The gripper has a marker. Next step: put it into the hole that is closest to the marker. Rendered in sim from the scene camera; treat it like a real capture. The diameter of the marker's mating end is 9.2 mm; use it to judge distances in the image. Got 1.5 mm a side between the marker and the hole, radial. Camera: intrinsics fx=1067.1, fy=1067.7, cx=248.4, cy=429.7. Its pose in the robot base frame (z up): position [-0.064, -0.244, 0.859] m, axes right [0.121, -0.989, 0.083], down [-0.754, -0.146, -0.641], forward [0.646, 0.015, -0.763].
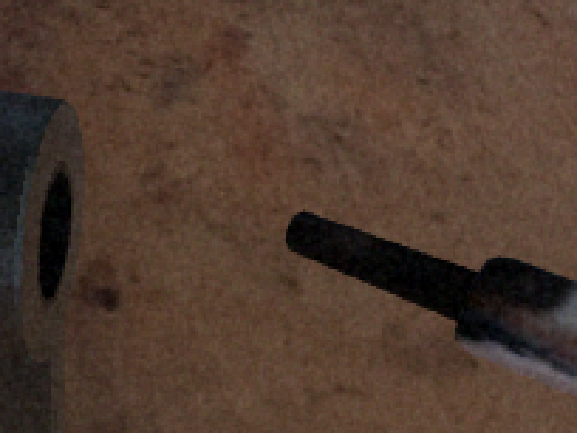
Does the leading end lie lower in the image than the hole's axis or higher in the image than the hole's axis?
Higher
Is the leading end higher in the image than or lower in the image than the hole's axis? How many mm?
Higher, 3.9 mm
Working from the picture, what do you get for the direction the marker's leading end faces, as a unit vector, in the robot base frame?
[0.39, 0.92, -0.04]
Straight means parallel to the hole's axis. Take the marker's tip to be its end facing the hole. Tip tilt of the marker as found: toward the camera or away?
As found, the tip is tilted 20° away from the camera.
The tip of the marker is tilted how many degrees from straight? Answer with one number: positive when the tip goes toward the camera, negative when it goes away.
-20°
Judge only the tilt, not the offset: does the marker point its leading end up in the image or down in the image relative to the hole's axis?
Up
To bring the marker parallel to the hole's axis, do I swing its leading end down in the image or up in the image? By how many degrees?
Down, 12°
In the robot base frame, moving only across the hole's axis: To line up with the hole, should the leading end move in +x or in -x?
-x
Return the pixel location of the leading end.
(292,228)
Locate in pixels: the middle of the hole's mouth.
(55,235)
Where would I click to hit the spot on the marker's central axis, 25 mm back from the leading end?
(542,326)
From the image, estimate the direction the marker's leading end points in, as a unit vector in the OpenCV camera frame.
[-0.87, -0.40, 0.30]
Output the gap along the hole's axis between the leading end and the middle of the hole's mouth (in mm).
22.3 mm
